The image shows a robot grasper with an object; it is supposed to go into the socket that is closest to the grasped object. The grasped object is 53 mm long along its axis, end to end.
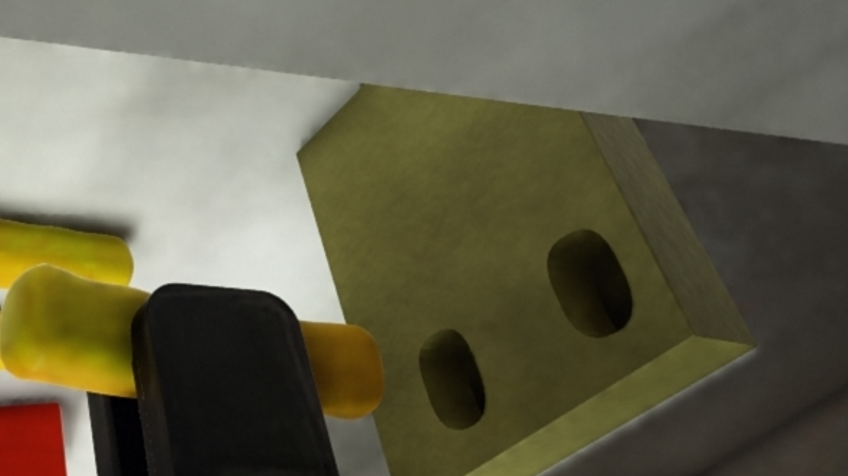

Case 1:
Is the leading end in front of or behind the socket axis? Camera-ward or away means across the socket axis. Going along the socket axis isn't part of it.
in front

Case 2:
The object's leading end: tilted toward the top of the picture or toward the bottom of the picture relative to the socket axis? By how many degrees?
down, 3 degrees

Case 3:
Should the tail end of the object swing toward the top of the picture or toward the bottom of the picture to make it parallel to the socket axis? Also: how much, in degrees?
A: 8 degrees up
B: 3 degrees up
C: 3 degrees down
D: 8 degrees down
C

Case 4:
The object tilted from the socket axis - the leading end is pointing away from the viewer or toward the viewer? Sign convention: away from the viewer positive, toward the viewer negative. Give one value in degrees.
-6

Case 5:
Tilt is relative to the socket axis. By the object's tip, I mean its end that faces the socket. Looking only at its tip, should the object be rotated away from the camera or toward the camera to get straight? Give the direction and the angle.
Away from the camera, 6°

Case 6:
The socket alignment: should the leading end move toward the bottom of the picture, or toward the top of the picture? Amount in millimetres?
up, 0.2 mm
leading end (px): (370, 373)
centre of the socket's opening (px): (451, 379)
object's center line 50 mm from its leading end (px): (37, 318)
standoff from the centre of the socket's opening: 19.9 mm
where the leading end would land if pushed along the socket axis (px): (463, 381)
